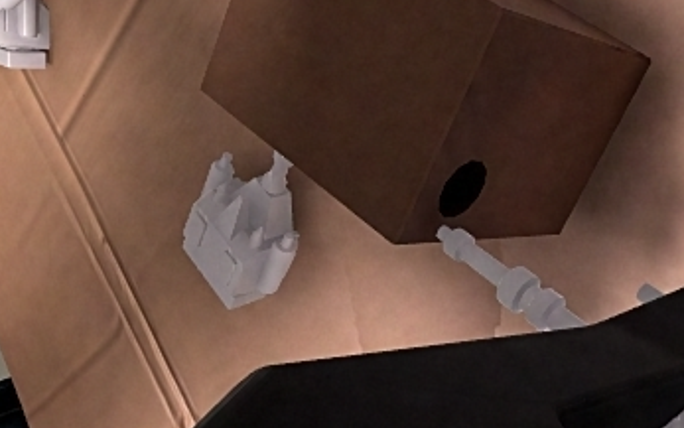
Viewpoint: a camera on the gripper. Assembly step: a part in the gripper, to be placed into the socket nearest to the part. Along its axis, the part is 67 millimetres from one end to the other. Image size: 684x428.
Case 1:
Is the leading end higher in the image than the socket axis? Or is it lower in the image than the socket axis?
lower
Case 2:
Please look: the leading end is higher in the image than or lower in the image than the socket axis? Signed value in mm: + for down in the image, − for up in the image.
+7.0
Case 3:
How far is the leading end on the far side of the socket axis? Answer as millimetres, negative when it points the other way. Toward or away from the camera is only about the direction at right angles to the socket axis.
-0.2
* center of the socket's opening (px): (462, 189)
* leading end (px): (441, 231)
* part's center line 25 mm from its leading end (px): (565, 324)
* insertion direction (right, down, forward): [-0.74, -0.56, 0.38]
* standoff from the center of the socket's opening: 1.6 mm
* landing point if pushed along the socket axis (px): (434, 226)
